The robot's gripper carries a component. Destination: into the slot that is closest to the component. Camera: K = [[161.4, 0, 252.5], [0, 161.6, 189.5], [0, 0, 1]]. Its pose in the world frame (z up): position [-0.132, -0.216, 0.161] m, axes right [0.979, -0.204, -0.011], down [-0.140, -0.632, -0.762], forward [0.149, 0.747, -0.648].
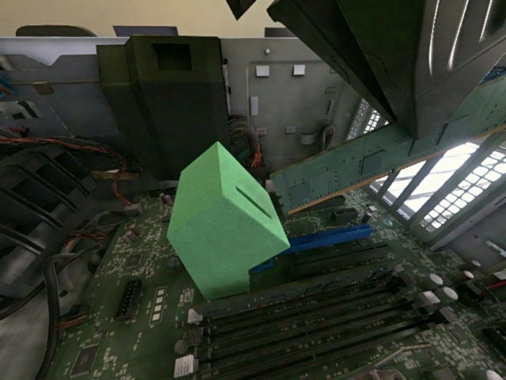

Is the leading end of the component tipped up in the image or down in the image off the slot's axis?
up
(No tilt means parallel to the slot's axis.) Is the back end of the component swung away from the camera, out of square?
Yes
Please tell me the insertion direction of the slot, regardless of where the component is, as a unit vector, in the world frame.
[-0.82, 0.00, -0.57]
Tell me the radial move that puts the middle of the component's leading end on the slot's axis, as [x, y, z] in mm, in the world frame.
[-2.3, 0.5, 3.3]
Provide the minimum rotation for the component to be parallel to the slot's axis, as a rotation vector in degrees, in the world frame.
[0, -16, 0]
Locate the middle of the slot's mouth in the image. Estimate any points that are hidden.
(256, 204)
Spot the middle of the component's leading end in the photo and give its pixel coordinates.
(277, 198)
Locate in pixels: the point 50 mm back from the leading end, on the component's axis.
(375, 158)
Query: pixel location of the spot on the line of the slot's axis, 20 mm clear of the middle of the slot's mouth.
(290, 182)
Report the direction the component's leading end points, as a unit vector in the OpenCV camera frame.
[-0.92, 0.38, 0.07]
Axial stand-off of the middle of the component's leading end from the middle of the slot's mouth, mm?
11 mm
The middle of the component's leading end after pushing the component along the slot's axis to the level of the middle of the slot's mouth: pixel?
(260, 209)
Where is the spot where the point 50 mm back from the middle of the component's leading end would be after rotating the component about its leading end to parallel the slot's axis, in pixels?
(377, 134)
